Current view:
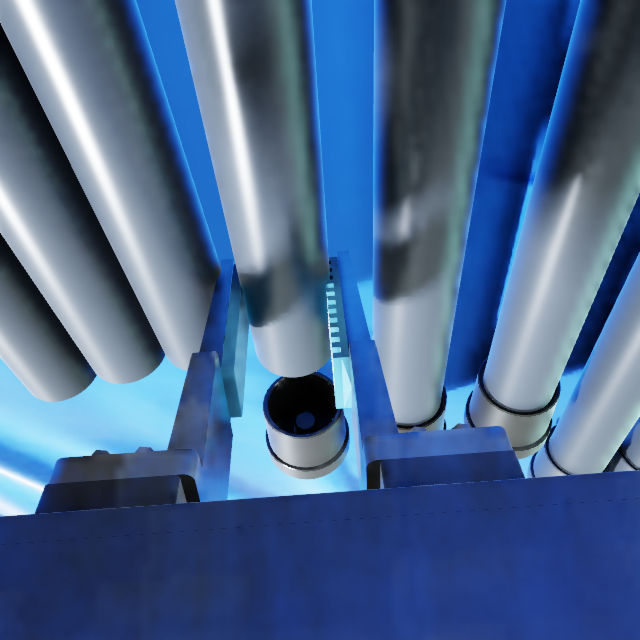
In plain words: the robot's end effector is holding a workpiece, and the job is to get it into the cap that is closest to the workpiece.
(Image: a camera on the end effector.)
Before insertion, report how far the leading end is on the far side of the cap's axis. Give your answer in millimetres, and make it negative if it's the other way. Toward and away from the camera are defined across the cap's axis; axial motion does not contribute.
-2

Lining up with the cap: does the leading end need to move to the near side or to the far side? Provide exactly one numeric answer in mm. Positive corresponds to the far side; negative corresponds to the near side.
2

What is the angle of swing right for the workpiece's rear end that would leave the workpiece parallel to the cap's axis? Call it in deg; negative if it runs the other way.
0

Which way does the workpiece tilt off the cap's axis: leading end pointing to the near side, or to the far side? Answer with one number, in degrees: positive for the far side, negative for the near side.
0

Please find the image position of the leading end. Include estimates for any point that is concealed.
(294, 345)

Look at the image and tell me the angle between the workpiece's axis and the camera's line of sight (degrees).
36

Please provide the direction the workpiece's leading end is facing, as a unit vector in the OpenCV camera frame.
[0.06, 0.61, 0.79]

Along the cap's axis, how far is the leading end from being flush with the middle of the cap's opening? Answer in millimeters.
38 mm

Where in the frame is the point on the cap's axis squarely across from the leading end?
(292, 340)

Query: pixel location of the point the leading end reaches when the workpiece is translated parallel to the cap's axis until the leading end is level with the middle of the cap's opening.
(304, 406)
